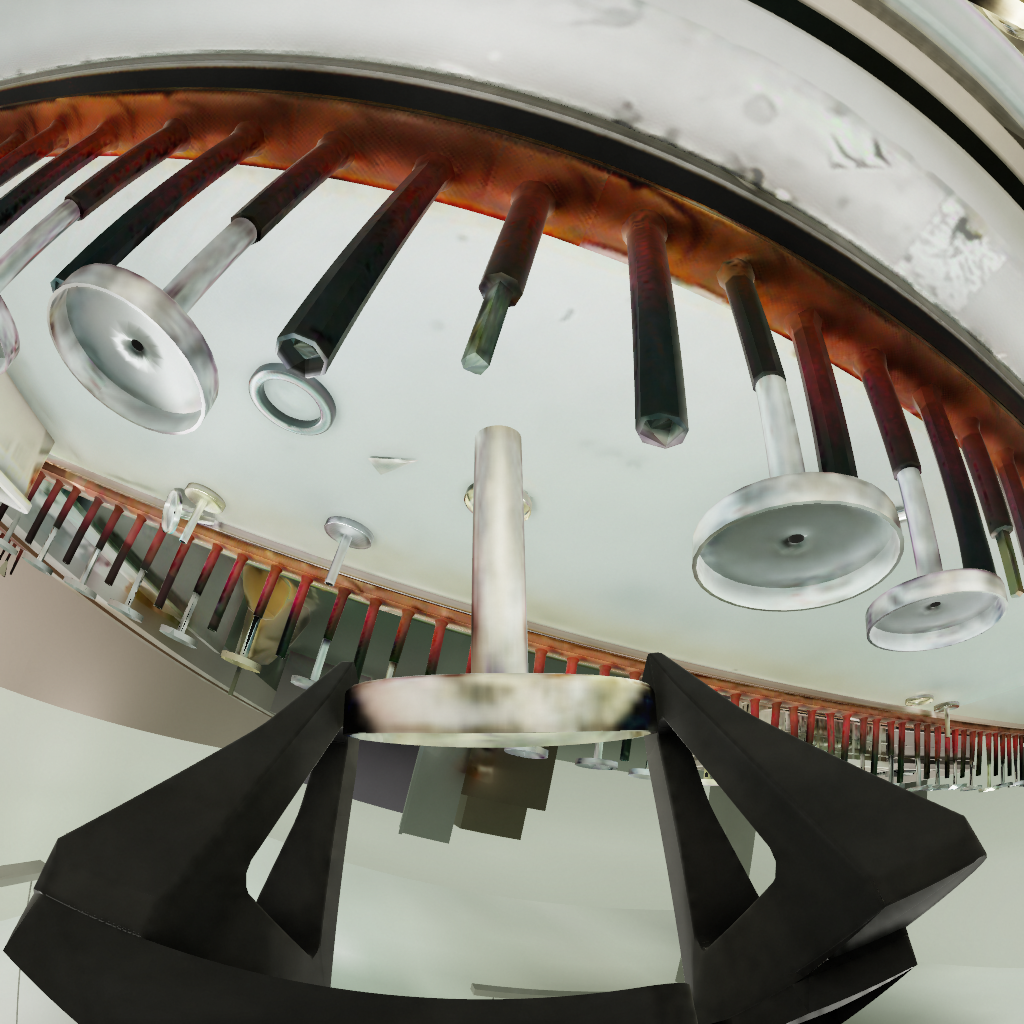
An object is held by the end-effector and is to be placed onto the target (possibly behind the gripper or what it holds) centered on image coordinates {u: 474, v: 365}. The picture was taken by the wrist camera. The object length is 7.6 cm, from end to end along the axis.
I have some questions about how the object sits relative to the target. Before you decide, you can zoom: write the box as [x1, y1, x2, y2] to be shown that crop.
[400, 290, 640, 530]
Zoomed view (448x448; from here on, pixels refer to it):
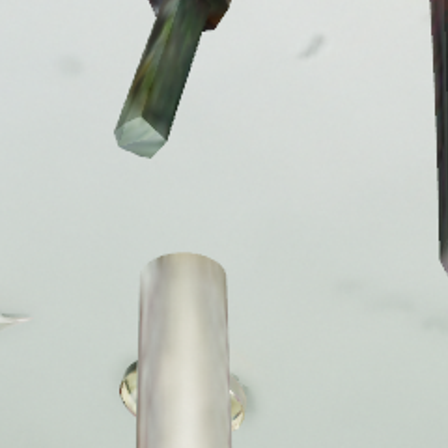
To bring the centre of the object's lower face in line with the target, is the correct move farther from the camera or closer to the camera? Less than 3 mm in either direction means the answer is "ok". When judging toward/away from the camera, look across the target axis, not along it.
farther
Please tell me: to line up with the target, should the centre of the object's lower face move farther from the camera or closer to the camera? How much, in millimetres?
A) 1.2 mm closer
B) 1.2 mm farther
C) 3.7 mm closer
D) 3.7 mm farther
D
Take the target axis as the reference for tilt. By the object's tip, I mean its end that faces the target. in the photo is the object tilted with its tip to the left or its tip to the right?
left
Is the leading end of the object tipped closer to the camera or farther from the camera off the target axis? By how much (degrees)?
closer, 0.7°
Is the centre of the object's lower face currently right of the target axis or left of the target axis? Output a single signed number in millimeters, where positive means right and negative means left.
+13.0
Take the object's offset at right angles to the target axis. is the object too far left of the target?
no
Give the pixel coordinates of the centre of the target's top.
[138, 140]
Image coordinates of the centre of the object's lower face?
[183, 278]
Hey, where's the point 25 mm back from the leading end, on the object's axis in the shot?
[183, 436]
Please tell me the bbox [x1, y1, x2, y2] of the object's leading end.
[139, 252, 226, 303]
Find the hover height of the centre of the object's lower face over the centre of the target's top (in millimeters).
27.3 mm
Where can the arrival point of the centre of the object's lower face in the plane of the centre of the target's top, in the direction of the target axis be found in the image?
[220, 150]
